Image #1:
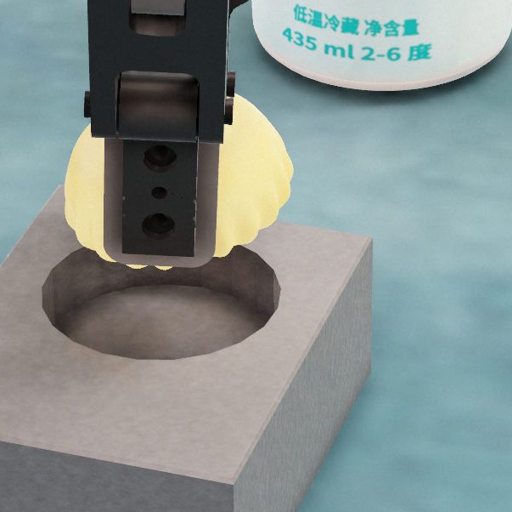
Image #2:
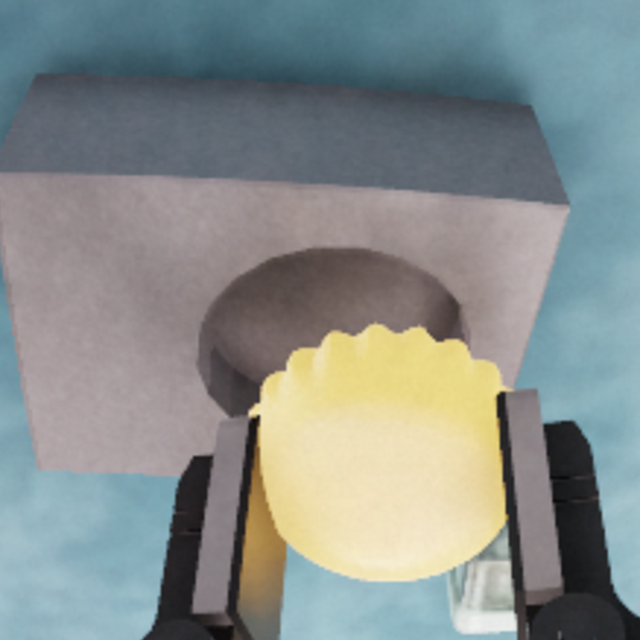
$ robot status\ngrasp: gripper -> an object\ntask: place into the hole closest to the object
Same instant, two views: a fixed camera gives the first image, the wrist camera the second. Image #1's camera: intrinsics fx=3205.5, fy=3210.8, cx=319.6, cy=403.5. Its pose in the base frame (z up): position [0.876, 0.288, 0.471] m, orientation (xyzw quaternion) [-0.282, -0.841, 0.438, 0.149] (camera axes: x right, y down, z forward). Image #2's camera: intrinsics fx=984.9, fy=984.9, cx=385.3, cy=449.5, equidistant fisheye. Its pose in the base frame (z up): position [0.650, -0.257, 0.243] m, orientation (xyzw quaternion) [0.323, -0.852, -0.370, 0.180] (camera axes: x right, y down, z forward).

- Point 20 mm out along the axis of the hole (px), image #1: (158, 209)
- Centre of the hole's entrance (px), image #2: (333, 357)
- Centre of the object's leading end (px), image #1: (183, 207)
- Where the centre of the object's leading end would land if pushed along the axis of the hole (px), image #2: (382, 368)

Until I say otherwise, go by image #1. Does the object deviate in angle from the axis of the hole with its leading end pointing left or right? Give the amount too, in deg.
Right, 10 degrees

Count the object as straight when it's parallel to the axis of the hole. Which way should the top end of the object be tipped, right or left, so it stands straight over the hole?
It should be tipped right.
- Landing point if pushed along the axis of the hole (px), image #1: (184, 271)
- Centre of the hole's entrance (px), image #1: (160, 292)
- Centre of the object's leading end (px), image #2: (389, 431)
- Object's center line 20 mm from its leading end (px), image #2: (384, 512)

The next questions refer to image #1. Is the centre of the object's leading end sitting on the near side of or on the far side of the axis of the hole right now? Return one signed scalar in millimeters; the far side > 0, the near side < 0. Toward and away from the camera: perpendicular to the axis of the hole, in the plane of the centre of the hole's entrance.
8

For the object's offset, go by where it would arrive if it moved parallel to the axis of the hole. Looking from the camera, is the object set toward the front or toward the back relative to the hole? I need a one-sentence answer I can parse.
It is set toward the back.

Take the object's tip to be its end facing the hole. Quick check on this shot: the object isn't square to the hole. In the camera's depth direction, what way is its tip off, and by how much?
Away from the camera, 4°

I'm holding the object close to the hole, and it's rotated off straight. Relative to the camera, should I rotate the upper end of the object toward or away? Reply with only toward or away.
away

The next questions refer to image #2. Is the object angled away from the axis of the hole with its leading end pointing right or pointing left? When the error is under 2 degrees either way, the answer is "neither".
Right

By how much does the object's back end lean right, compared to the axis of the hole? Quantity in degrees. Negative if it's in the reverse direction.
-6

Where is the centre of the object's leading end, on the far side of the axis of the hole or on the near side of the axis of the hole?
Far side

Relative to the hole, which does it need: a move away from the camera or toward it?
toward

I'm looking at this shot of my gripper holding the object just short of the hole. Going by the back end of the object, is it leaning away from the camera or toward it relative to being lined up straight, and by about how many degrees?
Toward the camera, 9°

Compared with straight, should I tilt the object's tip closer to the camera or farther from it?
Closer to the camera.
